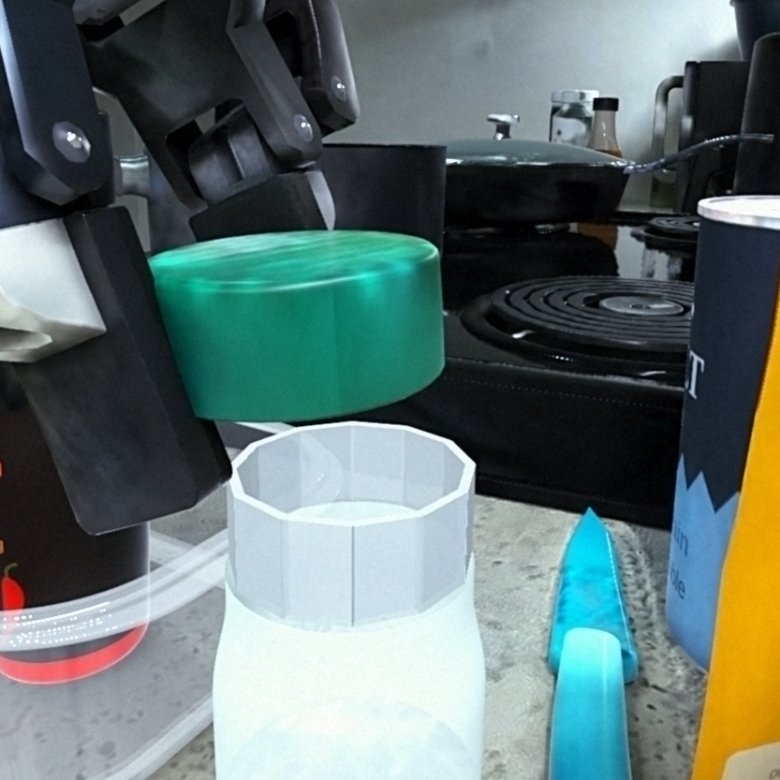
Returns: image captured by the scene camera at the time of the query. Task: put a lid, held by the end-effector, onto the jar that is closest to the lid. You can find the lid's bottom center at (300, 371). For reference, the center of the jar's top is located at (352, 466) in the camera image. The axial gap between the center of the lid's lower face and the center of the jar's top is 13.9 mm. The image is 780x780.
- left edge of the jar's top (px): (226, 470)
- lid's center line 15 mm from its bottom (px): (293, 269)
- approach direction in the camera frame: [-0.02, 0.98, 0.21]
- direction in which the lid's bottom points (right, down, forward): [0.03, 0.98, 0.22]
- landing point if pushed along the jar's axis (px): (301, 460)
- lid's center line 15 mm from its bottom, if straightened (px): (299, 269)
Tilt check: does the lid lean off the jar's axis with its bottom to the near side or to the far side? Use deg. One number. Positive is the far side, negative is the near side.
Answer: +0.1
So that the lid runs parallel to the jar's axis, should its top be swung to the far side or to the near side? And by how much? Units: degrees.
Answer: far side, 0.1 degrees
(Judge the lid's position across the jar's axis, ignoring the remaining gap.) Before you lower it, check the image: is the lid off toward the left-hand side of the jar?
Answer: Yes
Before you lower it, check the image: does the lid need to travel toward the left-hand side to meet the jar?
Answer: No
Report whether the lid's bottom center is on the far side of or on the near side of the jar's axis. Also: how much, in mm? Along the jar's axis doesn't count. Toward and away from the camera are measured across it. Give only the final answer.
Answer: far side, 2 mm
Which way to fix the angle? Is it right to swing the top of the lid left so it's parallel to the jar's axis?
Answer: no
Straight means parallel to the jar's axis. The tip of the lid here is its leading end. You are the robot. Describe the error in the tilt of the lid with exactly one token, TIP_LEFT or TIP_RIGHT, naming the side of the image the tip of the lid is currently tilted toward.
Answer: TIP_RIGHT
